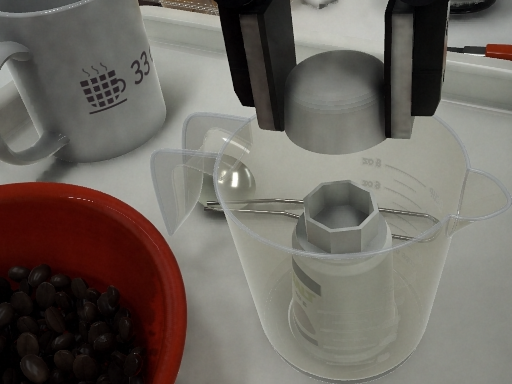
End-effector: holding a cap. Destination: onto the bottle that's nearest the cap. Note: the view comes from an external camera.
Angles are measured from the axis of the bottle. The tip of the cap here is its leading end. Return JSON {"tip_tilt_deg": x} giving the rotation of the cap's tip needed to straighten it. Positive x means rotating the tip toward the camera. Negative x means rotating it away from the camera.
{"tip_tilt_deg": -1.5}

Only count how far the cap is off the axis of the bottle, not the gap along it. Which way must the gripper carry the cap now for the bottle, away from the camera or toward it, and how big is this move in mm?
Away from the camera, 7 mm.

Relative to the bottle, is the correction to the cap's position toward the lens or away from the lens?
Away from the lens

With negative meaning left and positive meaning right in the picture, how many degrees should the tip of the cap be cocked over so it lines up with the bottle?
-1.9°
